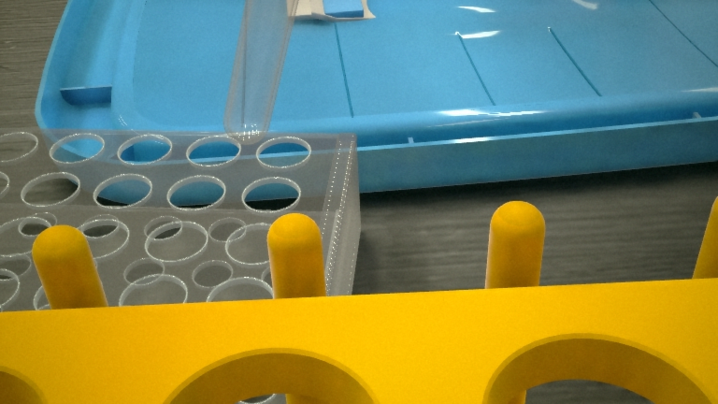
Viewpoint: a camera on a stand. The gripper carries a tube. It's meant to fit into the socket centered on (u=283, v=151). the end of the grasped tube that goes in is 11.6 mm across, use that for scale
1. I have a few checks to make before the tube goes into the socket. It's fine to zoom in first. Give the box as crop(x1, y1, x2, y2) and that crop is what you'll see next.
crop(110, 10, 340, 240)
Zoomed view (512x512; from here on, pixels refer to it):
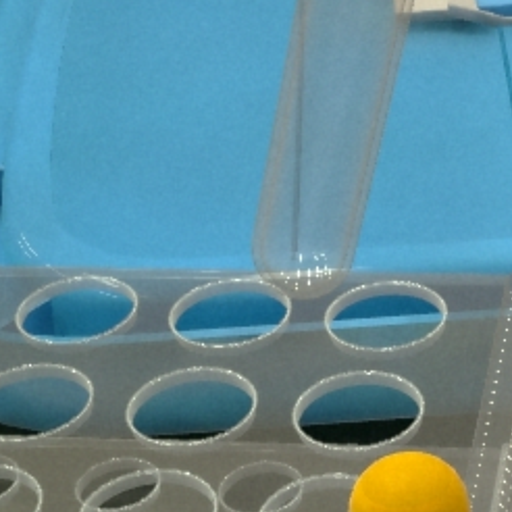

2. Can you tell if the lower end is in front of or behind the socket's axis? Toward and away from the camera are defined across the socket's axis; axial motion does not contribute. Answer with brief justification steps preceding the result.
Lower end at (294, 289), socket at (385, 314)
Gap along the axis ≈ 5.9 mm
Pushed straight in, it lands at (300, 331)
Its miss has a component of 7.1 px toward the viewer
Scale that way ≈ 4.71 px/mm
Offset = 7.1 / 4.71 = 1.5 mm
=> In front

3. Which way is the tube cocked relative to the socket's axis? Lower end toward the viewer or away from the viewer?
Away

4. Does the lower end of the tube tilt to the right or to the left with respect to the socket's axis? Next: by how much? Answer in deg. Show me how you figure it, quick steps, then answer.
Lower end at (294, 289)
30 mm back along its center line: (343, 60)
If it were straight, that would be at (259, 51)
The difference has a component of 82.1 px to the right
At about 9.52 px/mm, that's 82.1 / 9.52 = 8.6 mm
Its top leans asin(8.6 / 30) = 17° that way, so its lower end points to the left
=> Left, 17°
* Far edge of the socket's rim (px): (380, 283)
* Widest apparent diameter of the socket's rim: 115 px
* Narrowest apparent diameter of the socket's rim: 64 px
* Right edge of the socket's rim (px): (443, 306)
